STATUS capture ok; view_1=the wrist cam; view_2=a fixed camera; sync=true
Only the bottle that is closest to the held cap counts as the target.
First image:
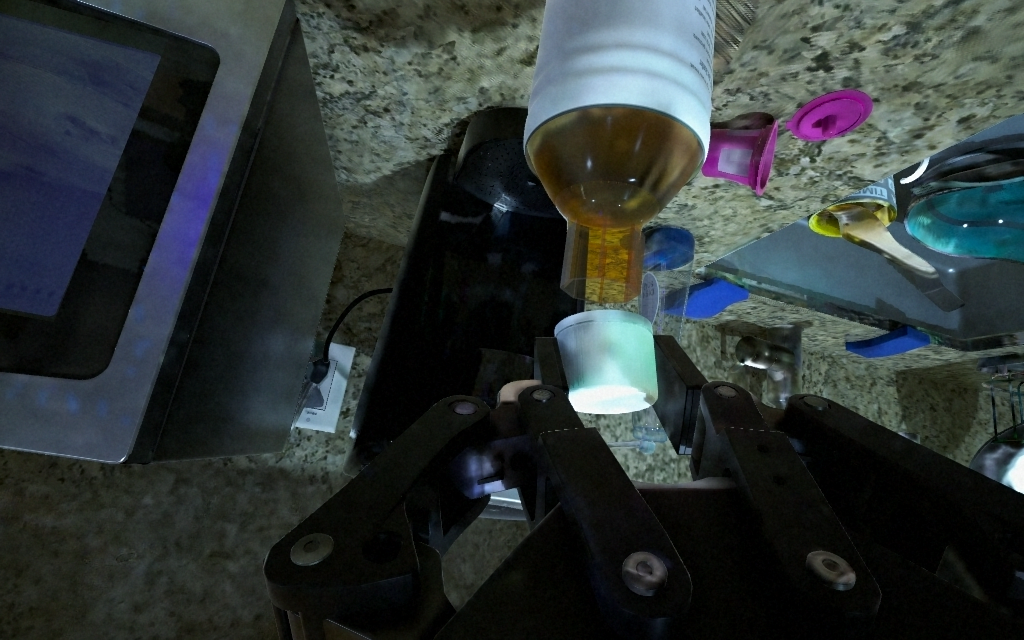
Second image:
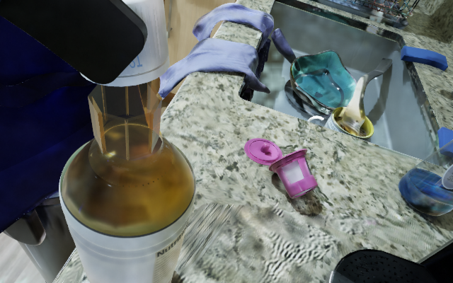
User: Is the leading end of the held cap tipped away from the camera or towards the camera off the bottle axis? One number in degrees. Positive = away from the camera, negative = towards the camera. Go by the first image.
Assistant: 9

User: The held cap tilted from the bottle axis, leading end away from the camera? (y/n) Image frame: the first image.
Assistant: Yes

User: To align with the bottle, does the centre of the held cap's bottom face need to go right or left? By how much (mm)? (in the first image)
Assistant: Left, 2 mm

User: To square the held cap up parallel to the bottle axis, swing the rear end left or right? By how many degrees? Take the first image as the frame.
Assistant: Left, 7 deg

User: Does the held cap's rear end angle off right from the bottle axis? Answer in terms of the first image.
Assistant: Yes
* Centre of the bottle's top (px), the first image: (599, 291)
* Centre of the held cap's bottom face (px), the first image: (602, 329)
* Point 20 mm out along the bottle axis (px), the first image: (593, 348)
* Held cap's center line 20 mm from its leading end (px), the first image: (604, 388)
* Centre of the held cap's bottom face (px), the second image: (125, 63)
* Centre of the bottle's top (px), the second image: (126, 97)
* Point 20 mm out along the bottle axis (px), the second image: (124, 50)
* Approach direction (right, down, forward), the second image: [-0.21, 0.67, 0.71]
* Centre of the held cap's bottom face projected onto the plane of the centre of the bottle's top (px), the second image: (126, 93)
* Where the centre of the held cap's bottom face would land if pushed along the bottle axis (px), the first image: (606, 291)

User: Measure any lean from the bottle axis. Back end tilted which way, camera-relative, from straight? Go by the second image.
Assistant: Away from the camera.

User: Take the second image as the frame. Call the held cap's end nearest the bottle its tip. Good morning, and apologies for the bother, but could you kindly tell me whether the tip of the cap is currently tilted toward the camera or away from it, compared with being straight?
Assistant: Toward

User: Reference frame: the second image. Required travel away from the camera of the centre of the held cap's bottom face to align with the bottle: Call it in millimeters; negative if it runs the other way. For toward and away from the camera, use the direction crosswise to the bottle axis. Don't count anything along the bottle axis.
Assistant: -2

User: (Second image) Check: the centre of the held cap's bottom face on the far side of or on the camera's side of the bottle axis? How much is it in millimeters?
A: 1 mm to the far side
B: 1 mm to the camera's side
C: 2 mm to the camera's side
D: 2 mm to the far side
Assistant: D
